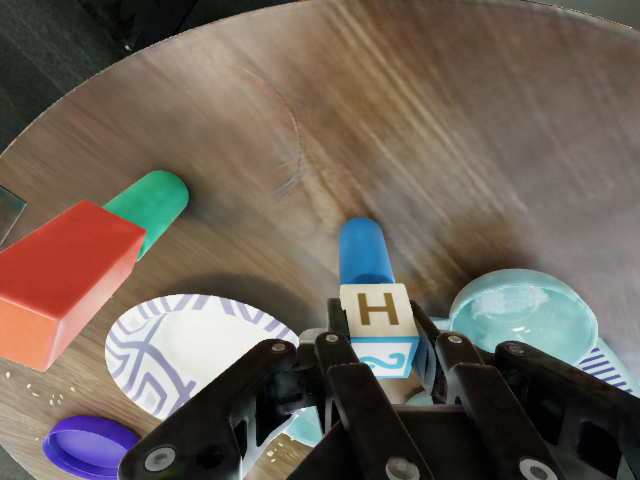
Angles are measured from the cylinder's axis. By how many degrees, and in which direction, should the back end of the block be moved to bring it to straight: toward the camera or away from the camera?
8°, toward the camera
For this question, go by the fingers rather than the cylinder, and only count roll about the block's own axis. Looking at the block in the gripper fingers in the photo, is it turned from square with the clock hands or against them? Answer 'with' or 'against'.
against
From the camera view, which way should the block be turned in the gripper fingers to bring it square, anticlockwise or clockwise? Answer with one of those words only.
clockwise
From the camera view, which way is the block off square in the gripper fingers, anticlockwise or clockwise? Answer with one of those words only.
anticlockwise
